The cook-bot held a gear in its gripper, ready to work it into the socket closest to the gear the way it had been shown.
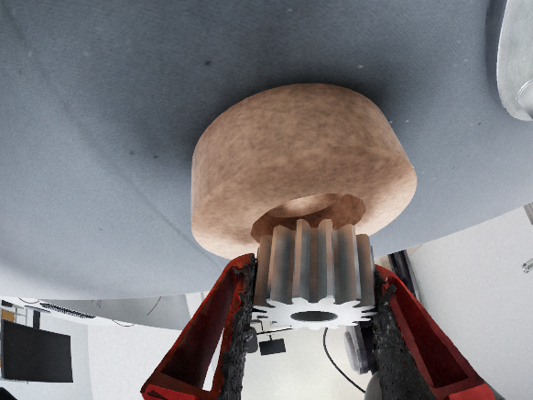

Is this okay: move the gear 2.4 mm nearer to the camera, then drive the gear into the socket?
No. Swing the gear's back end 12° to the right and 12° further from the camera, pivoting on its leading end. Then make that move, and guide it straight in.
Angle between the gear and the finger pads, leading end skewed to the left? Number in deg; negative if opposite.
0
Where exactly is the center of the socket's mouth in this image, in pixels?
[309, 225]
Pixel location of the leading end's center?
[315, 250]
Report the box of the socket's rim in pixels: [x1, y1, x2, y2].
[250, 193, 365, 247]
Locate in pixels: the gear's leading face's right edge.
[372, 246]
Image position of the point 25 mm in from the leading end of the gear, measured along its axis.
[314, 316]
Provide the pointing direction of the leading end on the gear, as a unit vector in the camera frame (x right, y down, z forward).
[0.06, -0.73, 0.68]
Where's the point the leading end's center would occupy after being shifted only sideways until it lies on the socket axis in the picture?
[315, 248]
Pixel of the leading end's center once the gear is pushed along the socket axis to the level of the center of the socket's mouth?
[309, 227]
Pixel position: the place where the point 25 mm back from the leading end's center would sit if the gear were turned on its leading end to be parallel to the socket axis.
[330, 316]
